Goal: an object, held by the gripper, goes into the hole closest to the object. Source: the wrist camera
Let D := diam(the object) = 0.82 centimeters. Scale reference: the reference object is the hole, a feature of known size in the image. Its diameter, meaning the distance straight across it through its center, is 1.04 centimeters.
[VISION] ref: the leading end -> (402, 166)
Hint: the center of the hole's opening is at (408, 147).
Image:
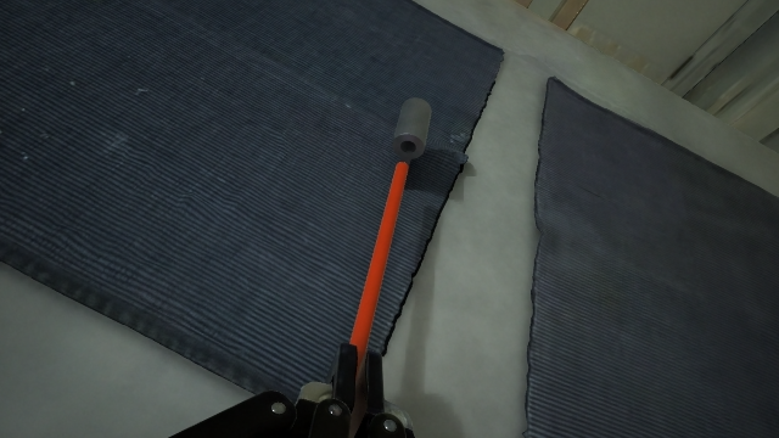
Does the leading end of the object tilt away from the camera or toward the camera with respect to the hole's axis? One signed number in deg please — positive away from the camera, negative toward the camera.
1

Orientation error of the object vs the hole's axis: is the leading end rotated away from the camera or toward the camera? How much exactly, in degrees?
1 deg away

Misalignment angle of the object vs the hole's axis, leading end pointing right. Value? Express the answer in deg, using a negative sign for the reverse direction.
1

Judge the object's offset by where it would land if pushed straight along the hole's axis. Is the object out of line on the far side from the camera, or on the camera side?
On the far side from the camera, 5 mm.
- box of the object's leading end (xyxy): [396, 161, 408, 171]
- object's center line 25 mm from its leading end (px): (395, 193)
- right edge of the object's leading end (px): (408, 167)
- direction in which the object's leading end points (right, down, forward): [0.18, -0.74, 0.65]
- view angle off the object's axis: 42 deg
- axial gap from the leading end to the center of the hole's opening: 14 mm
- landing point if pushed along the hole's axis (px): (405, 152)
